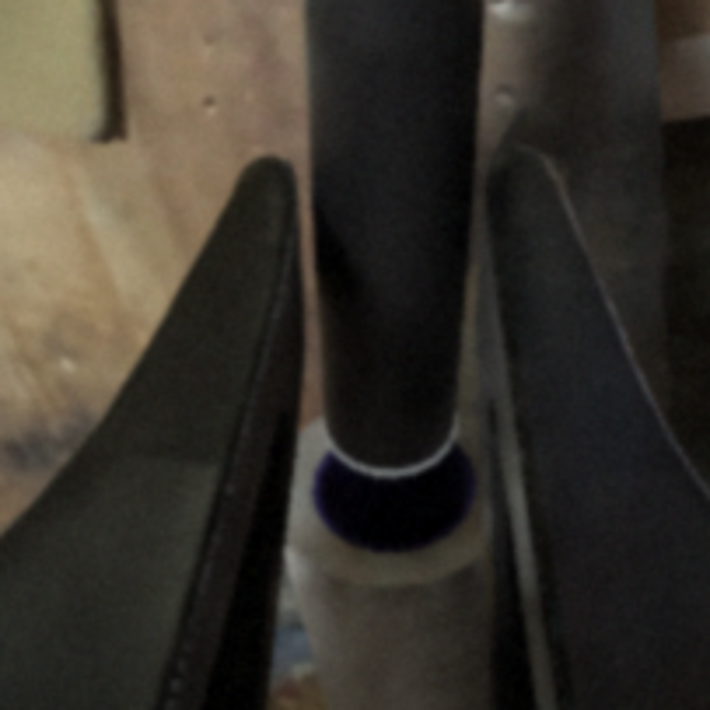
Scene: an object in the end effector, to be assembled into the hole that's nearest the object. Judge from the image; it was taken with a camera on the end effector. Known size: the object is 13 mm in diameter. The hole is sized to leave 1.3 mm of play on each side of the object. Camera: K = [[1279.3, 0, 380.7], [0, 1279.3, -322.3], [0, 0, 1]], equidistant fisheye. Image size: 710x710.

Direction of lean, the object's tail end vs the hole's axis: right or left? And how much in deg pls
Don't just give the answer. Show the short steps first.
Leading end at (389, 433)
50 mm back along its center line: (393, 79)
If it were straight, that would be at (347, 58)
The difference has a component of 42.7 px right
At about 13.56 px/mm, that's 42.7 / 13.56 = 3.1 mm
Its tail end leans asin(3.1 / 50) = 4° that way, so its leading end points left
Answer: 4 deg right
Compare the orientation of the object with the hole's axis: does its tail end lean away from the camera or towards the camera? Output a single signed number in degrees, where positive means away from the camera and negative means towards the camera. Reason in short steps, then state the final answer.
Leading end at (389, 433)
50 mm back along its center line: (393, 79)
If it were straight, that would be at (347, 58)
The difference has a component of 24.0 px towards the camera
At about 8.48 px/mm, that's 24.0 / 8.48 = 2.8 mm
Its tail end leans asin(2.8 / 50) = 3° that way, so its leading end points away from the camera
Answer: -3
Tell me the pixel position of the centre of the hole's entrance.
(394, 486)
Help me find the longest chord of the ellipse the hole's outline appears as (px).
149
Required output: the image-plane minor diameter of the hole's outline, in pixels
117
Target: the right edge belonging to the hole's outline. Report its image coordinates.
(468, 477)
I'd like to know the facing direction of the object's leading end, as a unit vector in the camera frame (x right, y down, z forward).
[0.00, 0.91, 0.42]
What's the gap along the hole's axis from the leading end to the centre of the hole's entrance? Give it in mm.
11.3 mm
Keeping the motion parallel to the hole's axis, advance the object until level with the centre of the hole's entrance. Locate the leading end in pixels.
(396, 490)
